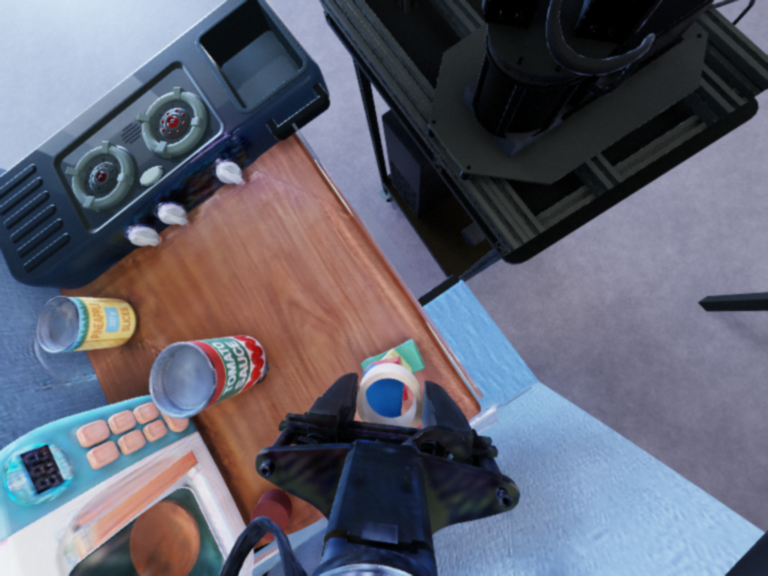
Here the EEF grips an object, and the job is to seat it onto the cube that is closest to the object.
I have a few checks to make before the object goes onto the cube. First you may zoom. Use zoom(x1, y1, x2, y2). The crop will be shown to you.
zoom(350, 340, 460, 450)
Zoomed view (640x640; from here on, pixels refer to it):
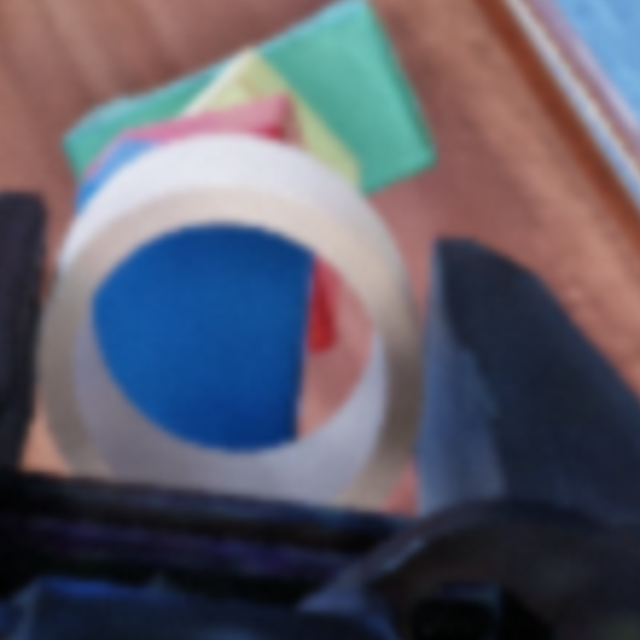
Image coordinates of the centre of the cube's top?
[183, 331]
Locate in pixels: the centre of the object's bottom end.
[233, 310]
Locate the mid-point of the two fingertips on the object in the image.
[231, 332]
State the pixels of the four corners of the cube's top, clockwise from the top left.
[77, 182], [317, 214], [292, 485], [48, 447]
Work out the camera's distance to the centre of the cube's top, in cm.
18.7 cm
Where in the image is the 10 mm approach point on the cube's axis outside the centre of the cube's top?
[171, 360]
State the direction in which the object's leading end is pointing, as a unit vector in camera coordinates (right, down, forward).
[0.05, -0.04, 1.00]
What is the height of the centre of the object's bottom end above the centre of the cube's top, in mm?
7 mm
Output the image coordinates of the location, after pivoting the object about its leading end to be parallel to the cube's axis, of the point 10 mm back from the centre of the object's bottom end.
[224, 339]
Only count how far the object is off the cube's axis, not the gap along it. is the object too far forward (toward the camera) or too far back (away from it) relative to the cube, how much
too far forward, 6 mm
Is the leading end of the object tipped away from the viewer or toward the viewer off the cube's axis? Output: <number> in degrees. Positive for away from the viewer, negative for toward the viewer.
-7
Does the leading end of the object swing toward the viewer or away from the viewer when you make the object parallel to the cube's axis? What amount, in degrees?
away, 7°
